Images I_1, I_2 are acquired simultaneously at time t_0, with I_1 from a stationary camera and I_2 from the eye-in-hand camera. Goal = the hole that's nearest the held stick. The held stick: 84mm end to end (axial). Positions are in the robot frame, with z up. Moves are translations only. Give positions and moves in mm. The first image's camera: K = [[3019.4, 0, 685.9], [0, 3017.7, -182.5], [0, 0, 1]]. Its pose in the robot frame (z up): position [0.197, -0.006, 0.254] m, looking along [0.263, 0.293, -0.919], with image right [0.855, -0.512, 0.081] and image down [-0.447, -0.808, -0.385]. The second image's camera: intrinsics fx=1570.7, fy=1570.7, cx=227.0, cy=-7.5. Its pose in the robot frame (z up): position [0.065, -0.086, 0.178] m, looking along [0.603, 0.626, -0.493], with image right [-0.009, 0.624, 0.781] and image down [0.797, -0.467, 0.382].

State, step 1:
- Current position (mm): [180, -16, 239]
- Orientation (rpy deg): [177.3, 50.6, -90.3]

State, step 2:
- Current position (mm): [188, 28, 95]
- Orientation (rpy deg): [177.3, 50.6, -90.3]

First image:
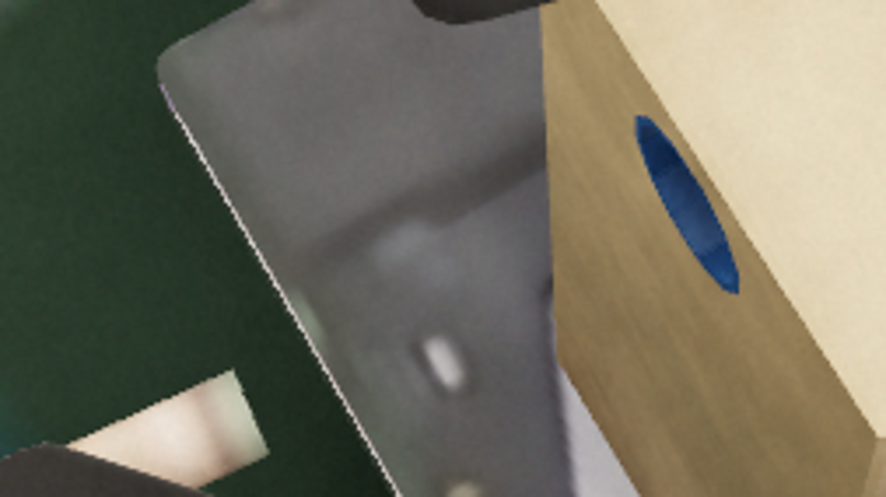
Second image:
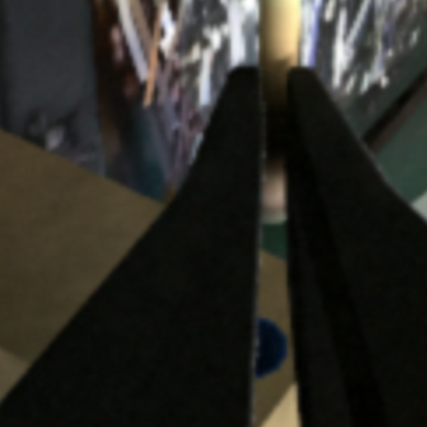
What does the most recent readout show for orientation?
[177.3, 50.6, -90.3]

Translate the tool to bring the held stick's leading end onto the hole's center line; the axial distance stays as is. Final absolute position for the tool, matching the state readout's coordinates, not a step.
[188, 27, 93]

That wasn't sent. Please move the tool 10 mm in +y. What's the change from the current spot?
[0, 10, 0]
